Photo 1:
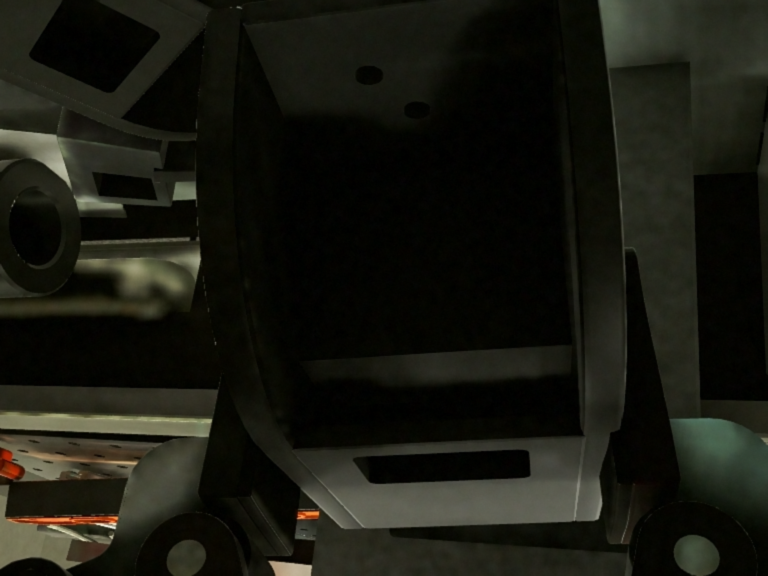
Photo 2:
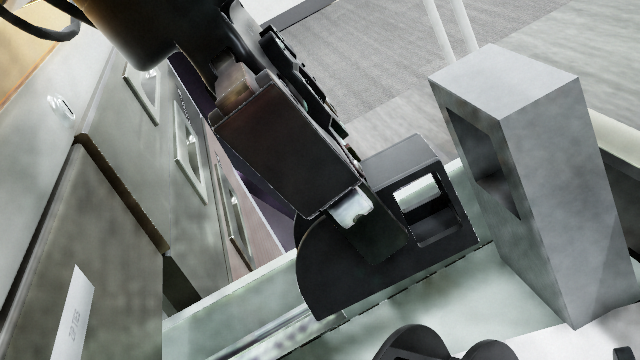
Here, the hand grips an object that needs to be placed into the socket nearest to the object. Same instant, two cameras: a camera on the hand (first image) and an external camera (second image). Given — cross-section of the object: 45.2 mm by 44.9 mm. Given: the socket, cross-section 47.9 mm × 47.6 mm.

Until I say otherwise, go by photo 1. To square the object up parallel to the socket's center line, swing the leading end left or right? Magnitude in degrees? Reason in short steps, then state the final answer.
Leading end at (462, 401)
50 mm back along its center line: (432, 283)
If it were straight, that would be at (387, 293)
The difference has a component of 43.9 px right
At about 7.19 px/mm, that's 43.9 / 7.19 = 6.1 mm
Its tail end leans asin(6.1 / 50) = 7° that way, so its leading end points left
Answer: 7° right
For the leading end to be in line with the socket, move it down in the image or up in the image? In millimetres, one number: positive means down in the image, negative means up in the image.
-1.1
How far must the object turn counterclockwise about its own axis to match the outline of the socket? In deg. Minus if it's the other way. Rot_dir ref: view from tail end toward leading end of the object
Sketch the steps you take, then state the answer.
Across its leading end, its midline runs from (343, 407) to (586, 394)
Matched to the socket, that would run from (344, 394) to (587, 408)
So it's rolled about 7° counterclockwise
Answer: -7
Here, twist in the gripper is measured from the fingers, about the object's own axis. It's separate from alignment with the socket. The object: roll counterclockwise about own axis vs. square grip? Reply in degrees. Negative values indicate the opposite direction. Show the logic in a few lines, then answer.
Across its leading end, its midline runs from (343, 407) to (586, 394)
Square in the fingers, that would run from (343, 406) to (587, 396)
So it's rolled about 1° counterclockwise
Answer: 1
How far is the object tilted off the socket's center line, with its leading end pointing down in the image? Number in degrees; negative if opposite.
1
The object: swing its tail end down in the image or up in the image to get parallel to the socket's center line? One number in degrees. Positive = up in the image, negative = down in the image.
-1
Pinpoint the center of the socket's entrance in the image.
(513, 423)
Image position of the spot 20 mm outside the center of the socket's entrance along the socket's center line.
(496, 394)
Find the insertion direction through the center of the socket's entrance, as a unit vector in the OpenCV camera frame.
[0.28, 0.40, 0.87]
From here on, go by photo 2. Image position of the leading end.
(448, 184)
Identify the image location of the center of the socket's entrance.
(481, 161)
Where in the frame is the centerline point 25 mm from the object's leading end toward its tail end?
(400, 208)
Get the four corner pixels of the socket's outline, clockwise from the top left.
(444, 106), (489, 135), (521, 221), (475, 182)
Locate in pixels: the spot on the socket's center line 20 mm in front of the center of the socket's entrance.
(445, 181)
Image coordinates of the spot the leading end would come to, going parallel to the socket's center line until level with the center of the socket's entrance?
(486, 163)
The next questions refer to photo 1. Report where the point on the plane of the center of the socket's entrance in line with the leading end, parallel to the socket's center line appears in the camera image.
(483, 431)
